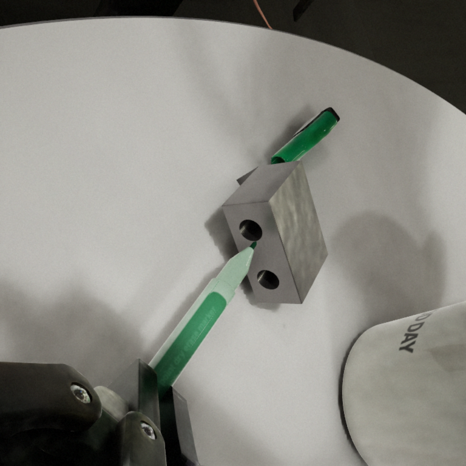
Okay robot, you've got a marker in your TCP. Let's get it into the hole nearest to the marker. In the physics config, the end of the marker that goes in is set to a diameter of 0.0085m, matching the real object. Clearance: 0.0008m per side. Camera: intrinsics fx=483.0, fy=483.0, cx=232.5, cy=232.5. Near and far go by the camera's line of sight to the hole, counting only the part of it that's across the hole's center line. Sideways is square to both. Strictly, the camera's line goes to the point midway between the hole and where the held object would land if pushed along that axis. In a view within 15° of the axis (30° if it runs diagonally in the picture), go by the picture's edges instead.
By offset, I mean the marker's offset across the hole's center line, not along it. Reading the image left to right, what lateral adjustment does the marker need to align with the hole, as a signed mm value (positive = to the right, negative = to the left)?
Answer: -4.3 mm
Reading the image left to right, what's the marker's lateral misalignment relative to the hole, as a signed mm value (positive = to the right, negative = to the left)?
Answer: +4.3 mm
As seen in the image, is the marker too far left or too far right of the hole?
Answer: Too far right
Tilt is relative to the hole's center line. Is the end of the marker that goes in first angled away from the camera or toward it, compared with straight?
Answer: toward
